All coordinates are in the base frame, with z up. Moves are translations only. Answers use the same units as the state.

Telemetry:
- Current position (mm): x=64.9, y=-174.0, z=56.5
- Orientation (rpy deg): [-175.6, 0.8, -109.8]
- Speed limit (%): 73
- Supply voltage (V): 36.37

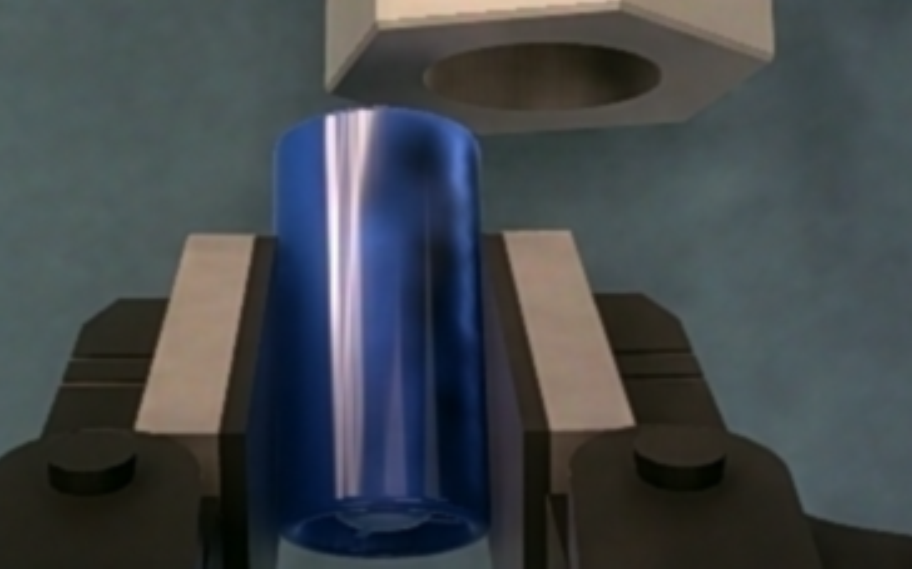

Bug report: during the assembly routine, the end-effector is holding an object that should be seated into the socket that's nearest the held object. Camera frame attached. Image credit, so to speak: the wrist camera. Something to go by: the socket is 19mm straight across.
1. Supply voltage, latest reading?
36.37 V
